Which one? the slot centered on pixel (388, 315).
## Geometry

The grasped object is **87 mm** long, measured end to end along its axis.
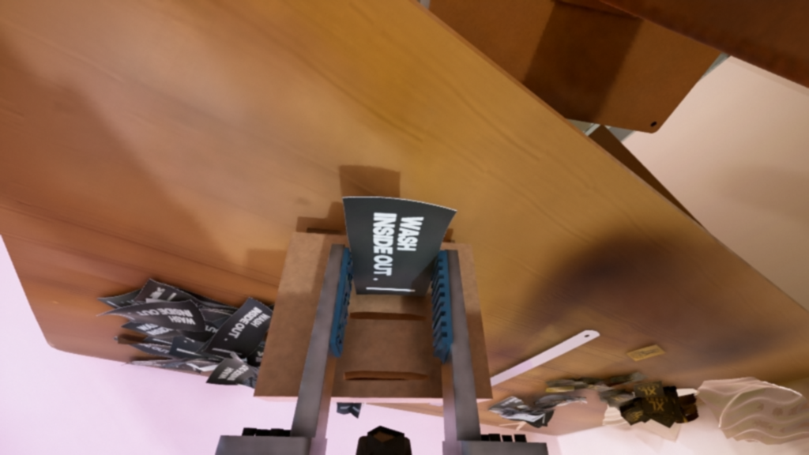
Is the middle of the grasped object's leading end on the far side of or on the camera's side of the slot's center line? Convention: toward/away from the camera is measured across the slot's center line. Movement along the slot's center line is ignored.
far side
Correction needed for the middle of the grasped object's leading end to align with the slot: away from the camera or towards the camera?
towards
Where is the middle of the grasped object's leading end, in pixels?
(391, 295)
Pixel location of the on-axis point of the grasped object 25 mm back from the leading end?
(392, 276)
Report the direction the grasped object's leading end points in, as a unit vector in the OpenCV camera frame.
[-0.07, 0.56, 0.83]
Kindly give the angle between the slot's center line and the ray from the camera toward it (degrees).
17.9
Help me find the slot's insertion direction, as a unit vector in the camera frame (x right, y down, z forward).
[-0.13, 0.54, 0.83]
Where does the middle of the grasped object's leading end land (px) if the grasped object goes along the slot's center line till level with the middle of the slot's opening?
(390, 296)
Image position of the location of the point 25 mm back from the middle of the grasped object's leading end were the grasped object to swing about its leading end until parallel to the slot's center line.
(395, 277)
